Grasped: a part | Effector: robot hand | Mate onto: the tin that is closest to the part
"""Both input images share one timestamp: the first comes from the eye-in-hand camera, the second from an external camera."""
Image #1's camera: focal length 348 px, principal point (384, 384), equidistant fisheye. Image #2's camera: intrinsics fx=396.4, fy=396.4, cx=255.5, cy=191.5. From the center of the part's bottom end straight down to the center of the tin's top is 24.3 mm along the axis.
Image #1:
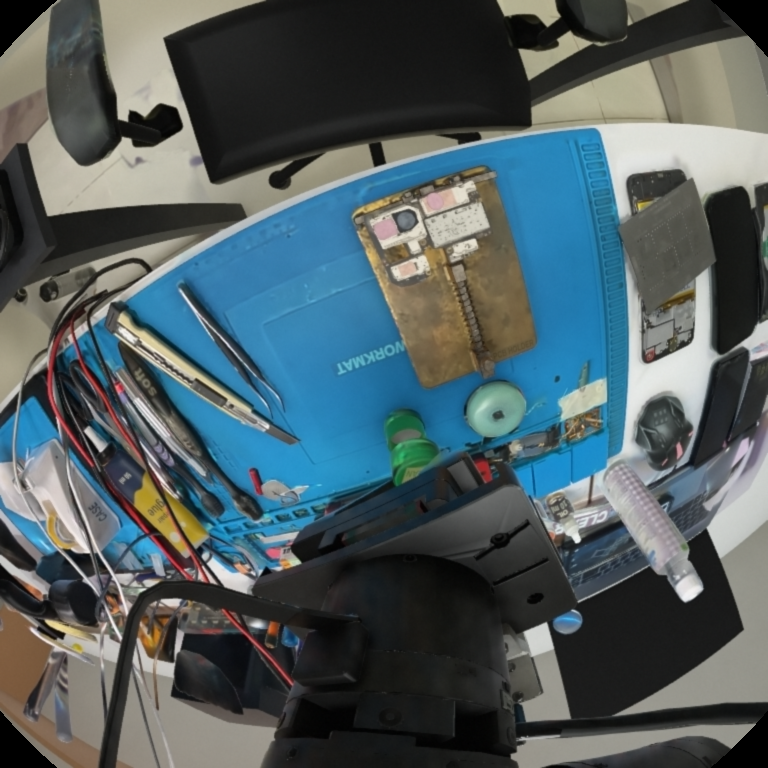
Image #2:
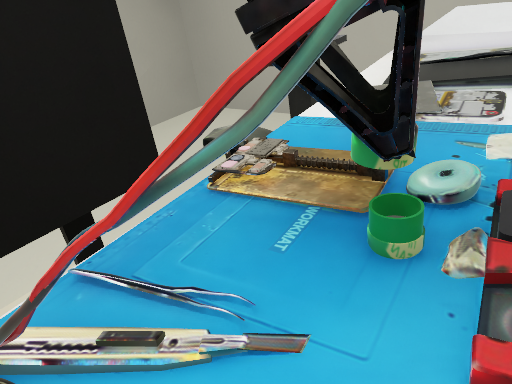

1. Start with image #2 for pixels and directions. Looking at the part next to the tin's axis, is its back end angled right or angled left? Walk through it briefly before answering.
Leading end at (382, 155)
10 mm back along its center line: (383, 136)
If it were straight, that would be at (382, 136)
The difference has a component of 1.5 px right
At about 2.21 px/mm, that's 1.5 / 2.21 = 0.7 mm
Its back end leans asin(0.7 / 10) = 4° that way, so its leading end points left
Answer: Right

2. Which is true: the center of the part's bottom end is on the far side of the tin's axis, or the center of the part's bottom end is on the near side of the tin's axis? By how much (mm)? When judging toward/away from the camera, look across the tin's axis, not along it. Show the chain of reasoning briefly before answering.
Image #2: leading end at (382, 155), tin at (396, 205)
Image #1: leading end at (415, 457), tin at (407, 443)
Let g be the gap along the axis, d the offset away from image #2's camera, and s the offset to the right in image #2
s ≈ -6.7 mm
In image #2 it looks 24.0 mm out along the axis: 0.86 g + 0.5 d + 0.01 s = 24.0
In image #1 it looks 2.7 mm across the axis (right is positive): 0.91 d + 0.41 s = 2.7
Solving: g = 24.5 mm, d = 6.0 mm
Answer: Far side, 6.0 mm
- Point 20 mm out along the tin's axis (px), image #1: (411, 463)
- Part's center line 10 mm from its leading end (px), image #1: (417, 469)
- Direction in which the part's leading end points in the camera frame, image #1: [-0.09, -0.53, 0.84]
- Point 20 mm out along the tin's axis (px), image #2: (396, 168)
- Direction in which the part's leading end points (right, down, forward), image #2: [0.09, 0.86, 0.50]
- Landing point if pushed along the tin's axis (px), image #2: (382, 199)
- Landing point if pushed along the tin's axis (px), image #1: (409, 432)

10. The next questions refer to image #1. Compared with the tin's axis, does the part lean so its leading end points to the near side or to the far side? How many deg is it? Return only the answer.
Near side, 4 degrees

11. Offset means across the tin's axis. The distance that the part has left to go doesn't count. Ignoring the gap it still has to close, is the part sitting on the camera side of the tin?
Yes

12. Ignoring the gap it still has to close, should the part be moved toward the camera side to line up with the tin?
No
